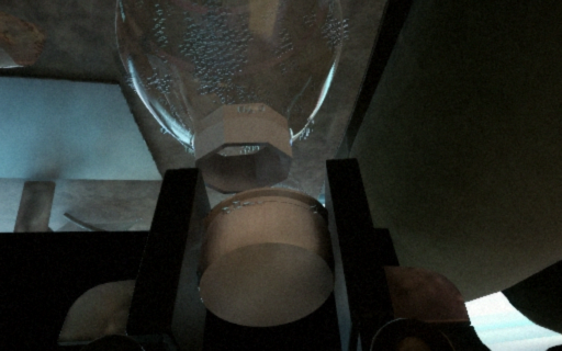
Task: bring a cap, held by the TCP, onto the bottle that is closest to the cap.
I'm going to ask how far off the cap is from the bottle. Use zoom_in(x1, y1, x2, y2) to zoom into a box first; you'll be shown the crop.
zoom_in(100, 90, 350, 340)
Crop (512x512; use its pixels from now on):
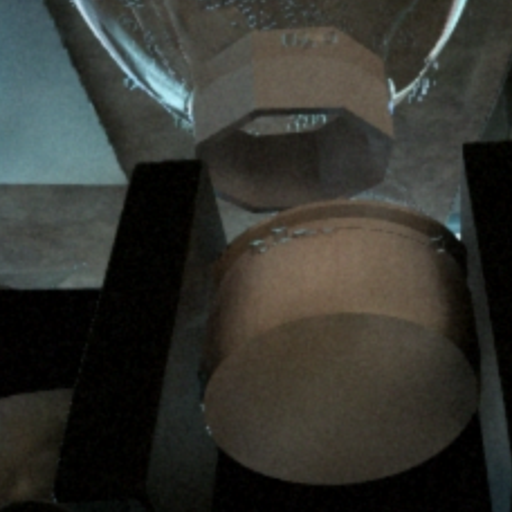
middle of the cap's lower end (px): x=341, y=302
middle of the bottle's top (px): x=294, y=164
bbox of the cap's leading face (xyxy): [200, 197, 480, 390]
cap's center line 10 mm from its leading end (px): x=347, y=375
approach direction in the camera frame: [-0.12, -0.85, 0.51]
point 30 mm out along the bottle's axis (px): x=315, y=410
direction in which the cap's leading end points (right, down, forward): [-0.08, -0.62, 0.78]
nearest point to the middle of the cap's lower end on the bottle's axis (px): x=306, y=308
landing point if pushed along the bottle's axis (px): x=326, y=158

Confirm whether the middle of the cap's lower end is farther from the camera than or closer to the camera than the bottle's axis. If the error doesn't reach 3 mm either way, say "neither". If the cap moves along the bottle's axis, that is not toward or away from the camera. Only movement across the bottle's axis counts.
neither

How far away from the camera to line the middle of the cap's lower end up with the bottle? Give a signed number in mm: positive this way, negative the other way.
1

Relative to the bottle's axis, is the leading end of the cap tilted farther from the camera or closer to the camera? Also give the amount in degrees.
20° farther

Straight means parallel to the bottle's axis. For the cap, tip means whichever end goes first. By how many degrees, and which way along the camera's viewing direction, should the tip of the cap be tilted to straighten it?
20° toward the camera

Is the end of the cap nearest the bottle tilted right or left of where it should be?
right

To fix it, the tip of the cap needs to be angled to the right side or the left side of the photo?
It needs to be angled to the left side.
